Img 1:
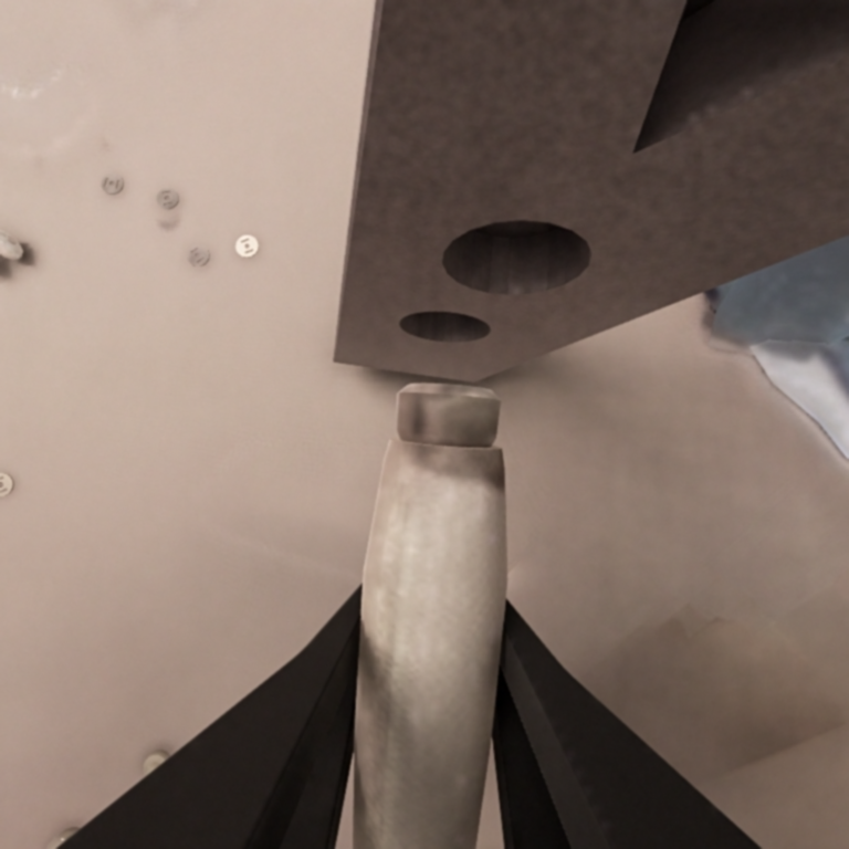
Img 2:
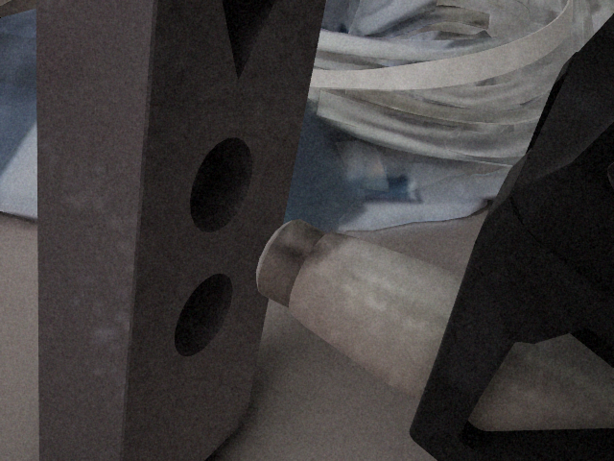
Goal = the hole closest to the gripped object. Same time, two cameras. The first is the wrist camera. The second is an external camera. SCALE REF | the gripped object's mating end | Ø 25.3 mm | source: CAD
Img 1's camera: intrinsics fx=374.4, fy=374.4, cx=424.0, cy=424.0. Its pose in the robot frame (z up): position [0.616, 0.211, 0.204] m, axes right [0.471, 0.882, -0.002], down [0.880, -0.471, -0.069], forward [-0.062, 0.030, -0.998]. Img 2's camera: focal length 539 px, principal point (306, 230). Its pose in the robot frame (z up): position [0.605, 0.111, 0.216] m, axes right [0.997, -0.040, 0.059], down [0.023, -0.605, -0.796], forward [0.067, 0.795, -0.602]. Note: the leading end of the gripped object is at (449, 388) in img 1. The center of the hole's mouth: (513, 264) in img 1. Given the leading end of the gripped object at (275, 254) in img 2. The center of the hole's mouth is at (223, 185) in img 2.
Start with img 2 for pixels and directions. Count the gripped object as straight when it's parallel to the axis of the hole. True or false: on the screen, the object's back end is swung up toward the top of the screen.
False
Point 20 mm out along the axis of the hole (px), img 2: (280, 208)
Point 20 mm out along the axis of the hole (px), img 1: (506, 360)
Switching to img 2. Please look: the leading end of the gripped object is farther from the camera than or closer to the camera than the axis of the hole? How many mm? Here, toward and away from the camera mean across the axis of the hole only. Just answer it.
Closer, 3.4 mm
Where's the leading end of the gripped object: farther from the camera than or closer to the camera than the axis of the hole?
Closer
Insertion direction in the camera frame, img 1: [0.09, -0.99, 0.07]
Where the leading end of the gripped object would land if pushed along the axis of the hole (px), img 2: (201, 221)
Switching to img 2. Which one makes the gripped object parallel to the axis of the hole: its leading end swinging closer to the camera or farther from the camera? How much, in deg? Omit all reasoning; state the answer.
Farther, 4°
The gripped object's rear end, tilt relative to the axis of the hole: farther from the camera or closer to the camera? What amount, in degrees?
Farther, 4°
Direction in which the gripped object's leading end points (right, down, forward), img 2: [-0.85, -0.41, 0.32]
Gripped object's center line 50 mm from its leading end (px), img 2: (449, 343)
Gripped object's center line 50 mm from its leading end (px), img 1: (431, 614)
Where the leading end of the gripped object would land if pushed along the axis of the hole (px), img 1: (459, 275)
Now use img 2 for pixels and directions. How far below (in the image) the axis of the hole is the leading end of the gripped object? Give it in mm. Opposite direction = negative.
12.0
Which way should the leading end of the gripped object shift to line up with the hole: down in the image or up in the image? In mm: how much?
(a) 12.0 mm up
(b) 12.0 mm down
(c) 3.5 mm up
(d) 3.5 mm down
a
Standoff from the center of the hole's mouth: 25.5 mm
